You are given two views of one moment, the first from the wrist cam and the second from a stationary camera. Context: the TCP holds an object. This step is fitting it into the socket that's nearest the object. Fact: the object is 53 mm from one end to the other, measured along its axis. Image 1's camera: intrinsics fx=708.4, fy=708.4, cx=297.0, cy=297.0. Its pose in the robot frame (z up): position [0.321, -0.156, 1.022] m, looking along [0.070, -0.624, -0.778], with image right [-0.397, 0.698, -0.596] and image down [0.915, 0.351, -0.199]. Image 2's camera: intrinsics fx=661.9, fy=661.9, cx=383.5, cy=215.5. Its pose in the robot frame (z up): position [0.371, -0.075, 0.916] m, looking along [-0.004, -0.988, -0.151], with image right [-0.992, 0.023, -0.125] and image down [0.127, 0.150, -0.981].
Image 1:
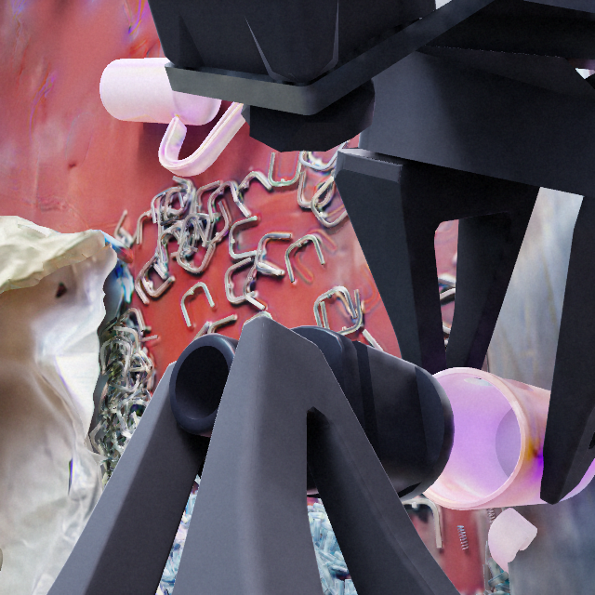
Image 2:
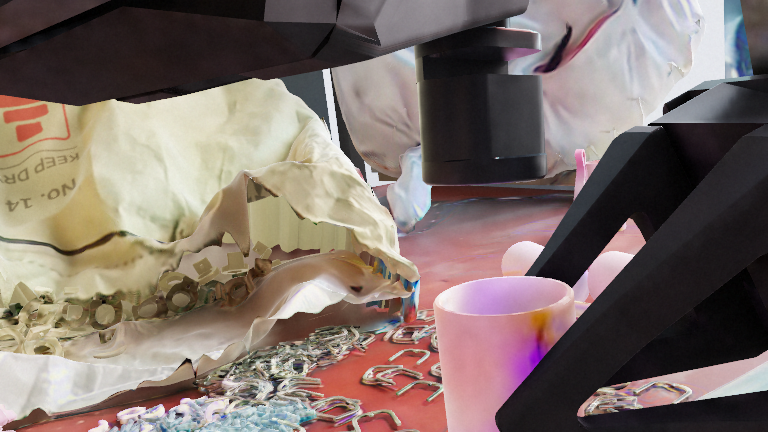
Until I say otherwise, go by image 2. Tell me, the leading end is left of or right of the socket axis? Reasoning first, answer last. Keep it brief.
Leading end at [484, 181], socket at [502, 294]
Gap along the axis ≈ 25.7 mm
Pushed straight in, it lands at [495, 292]
Its miss has a component of 6.0 px left
Scale that way ≈ 4.49 px/mm
Offset = 6.0 / 4.49 = 1.3 mm
Answer: Left

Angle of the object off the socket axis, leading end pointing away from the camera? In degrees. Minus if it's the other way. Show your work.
If it were straight, the object would be seen about 83° from end-on
It's seen about 87° from end-on
Its back end leans 87 - 83 = 4° away from the camera, so its leading end points toward the camera
Answer: -4

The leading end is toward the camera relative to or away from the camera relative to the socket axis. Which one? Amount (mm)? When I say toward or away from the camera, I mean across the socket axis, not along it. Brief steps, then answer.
Image 2: leading end at [484, 181], socket at [502, 294]
Image 1: leading end at [392, 430], socket at [457, 436]
Let g be the gap along the axis, d the offset away from image 2's camera, and s the offset to the right in image 2
s ≈ -1.3 mm
In image 2 it looks 25.1 mm out along the axis: 0.96 g + 0.28 d = 25.1
In image 1 it looks 12.6 mm out along the axis: 0.41 g + 0.78 d - 0.48 s = 12.6
Solving: g = 25.6 mm, d = 1.9 mm
Answer: 1.9 mm away
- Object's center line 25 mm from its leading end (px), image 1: [317, 411]
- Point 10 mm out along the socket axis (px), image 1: [438, 434]
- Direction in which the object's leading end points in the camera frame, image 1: [0.61, 0.27, 0.75]
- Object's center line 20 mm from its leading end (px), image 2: [479, 89]
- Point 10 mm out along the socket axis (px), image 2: [497, 251]
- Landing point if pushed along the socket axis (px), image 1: [448, 436]

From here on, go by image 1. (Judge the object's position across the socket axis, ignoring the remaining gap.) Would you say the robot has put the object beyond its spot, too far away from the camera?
Yes
